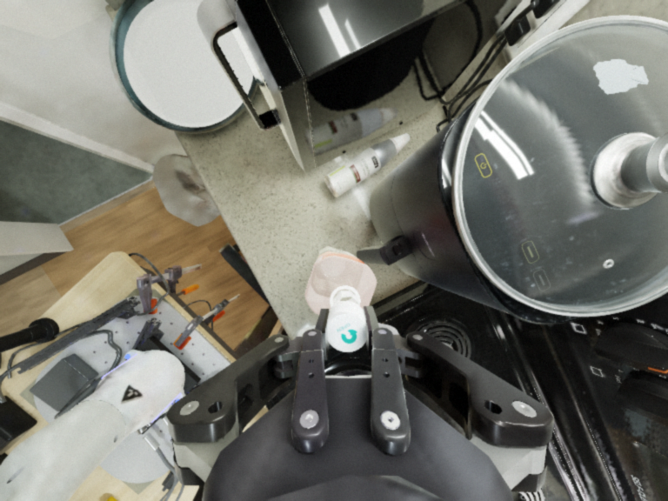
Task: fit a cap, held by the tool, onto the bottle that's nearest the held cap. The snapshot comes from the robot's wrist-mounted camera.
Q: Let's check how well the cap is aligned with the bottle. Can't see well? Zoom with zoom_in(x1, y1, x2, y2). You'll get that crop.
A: zoom_in(300, 260, 400, 360)
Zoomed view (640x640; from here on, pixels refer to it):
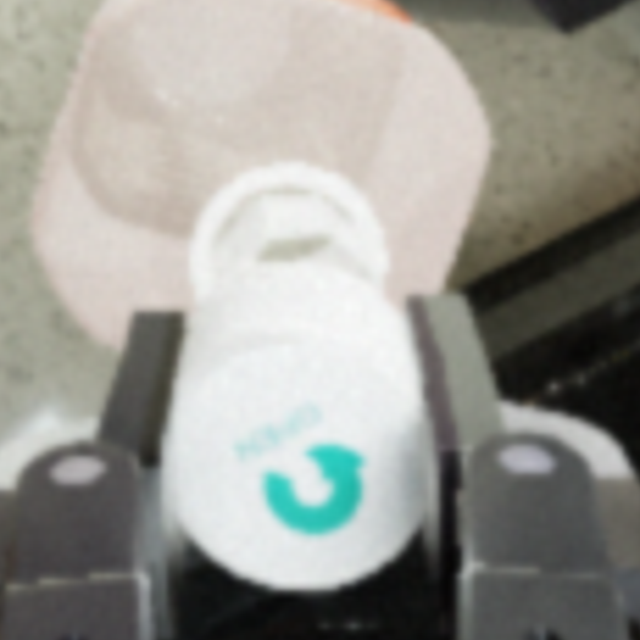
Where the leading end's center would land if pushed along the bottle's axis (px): [276, 300]
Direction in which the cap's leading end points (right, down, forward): [0.05, -0.04, 1.00]
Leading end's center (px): [297, 381]
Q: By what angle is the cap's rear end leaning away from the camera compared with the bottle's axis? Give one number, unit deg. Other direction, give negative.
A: -3.2
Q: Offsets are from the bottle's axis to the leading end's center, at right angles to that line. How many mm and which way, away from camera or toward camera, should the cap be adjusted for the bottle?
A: 2 mm away from the camera.
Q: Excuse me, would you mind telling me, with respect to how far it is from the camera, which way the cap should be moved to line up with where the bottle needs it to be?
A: Farther from the camera
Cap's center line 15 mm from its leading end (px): [299, 432]
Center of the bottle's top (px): [304, 304]
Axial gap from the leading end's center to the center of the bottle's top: 29 mm
